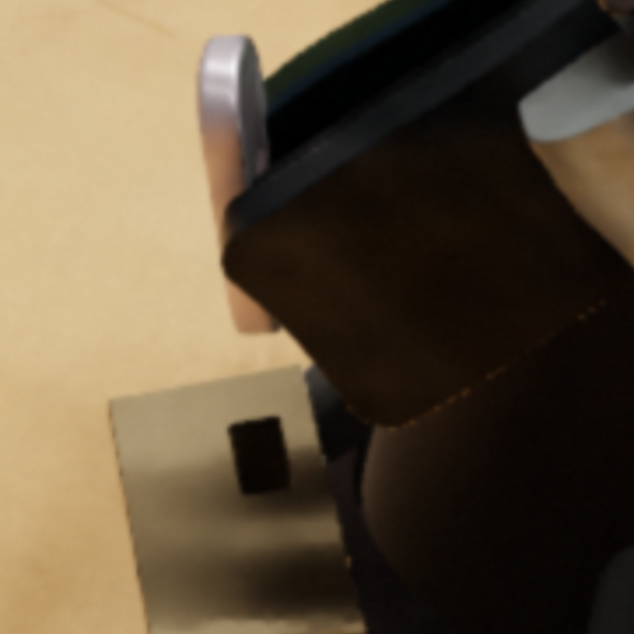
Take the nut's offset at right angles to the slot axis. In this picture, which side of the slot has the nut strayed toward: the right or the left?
It has strayed toward the right.
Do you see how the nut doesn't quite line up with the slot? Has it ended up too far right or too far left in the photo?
It's ended up too far right.
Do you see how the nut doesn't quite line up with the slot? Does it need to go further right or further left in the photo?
It needs to go further left.
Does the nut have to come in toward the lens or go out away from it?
out
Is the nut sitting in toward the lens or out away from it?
in
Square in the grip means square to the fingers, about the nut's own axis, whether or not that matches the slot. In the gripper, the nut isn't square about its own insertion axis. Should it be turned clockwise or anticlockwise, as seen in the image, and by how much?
anticlockwise, 10°
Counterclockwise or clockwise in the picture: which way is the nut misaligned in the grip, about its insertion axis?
clockwise
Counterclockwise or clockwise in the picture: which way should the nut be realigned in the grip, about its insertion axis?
counterclockwise
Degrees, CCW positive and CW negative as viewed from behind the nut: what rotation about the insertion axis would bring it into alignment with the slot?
16°
